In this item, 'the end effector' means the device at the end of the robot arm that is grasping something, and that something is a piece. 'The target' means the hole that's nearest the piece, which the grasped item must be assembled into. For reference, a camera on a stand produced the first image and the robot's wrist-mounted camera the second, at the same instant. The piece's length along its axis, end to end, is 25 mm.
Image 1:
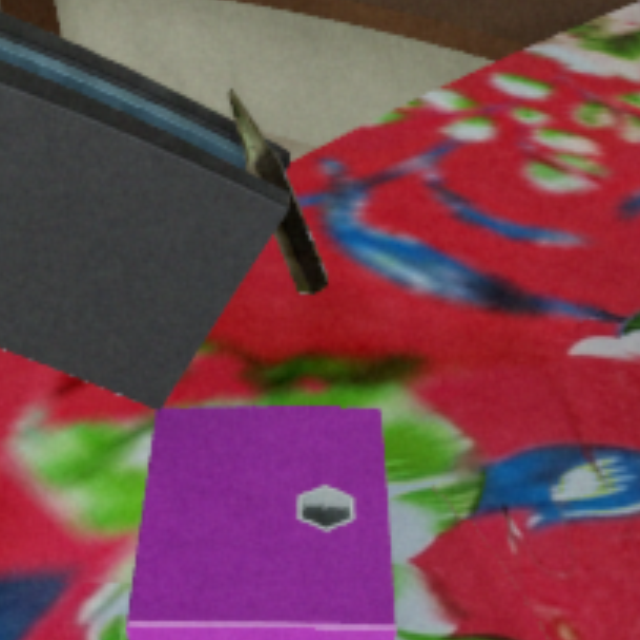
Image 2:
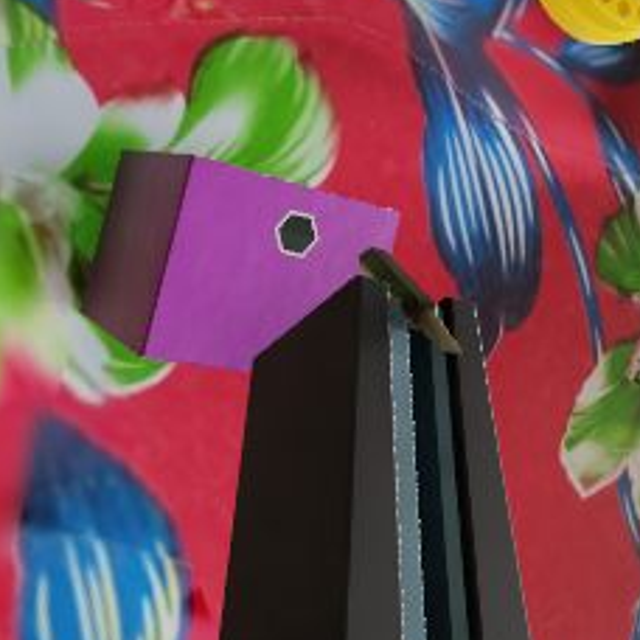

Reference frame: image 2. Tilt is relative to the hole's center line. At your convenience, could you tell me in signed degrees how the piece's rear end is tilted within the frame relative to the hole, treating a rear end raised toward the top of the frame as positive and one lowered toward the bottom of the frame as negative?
-18°

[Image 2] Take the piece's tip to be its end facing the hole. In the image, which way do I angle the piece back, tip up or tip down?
Tip down

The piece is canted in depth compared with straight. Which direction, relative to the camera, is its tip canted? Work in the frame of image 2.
Away from the camera

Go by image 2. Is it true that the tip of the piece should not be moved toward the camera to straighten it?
No

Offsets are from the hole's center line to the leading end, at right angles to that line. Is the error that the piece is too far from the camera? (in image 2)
No

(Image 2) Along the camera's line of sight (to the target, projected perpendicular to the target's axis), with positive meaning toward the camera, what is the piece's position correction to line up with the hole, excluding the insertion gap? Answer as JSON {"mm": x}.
{"mm": -5}

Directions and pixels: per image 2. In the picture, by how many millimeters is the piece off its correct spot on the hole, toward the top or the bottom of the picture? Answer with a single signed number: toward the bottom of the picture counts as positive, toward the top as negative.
+1 mm

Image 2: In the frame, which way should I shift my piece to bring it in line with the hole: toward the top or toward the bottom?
top
